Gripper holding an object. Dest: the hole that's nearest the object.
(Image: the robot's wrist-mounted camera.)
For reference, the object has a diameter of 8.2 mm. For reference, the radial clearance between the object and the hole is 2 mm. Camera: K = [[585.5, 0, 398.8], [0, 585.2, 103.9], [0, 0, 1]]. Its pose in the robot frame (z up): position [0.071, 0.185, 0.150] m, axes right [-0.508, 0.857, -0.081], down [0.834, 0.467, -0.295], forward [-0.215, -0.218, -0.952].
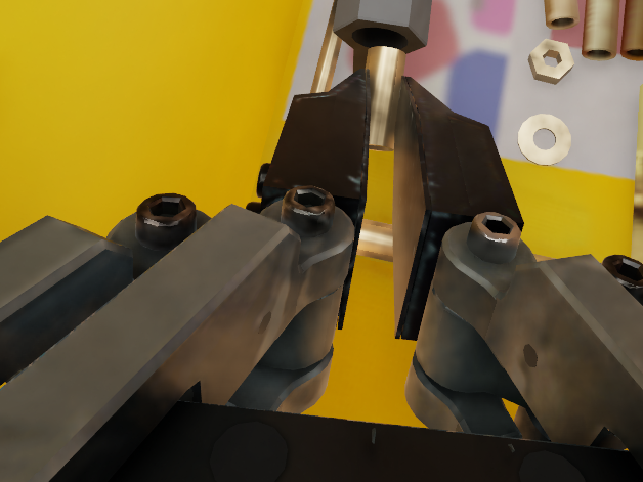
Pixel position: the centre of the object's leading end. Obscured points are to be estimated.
[386, 53]
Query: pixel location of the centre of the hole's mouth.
[379, 39]
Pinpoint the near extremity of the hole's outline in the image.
[381, 27]
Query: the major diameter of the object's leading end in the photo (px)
39 px
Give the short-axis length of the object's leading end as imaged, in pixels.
12 px
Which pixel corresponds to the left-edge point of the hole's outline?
[351, 35]
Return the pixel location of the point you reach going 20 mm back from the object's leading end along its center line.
[374, 144]
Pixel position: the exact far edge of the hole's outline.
[378, 50]
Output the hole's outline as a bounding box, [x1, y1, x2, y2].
[351, 27, 407, 50]
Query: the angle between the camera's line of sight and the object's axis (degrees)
72 degrees
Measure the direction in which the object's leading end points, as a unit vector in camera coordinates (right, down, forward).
[0.12, -0.97, 0.23]
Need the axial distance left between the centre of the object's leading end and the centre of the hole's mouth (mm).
3 mm
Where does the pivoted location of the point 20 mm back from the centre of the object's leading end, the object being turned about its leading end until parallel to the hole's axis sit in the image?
[374, 143]
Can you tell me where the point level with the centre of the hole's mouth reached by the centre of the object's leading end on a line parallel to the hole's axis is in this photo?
[388, 40]
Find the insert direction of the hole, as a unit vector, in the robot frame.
[-0.91, -0.41, 0.00]
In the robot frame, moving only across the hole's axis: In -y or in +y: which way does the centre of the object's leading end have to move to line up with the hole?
-y
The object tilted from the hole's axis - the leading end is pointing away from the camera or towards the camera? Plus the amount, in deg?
Towards, 3 degrees
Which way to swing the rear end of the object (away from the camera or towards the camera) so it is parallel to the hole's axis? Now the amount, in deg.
Towards, 3 degrees
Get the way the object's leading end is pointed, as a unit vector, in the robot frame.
[-0.92, -0.39, 0.06]
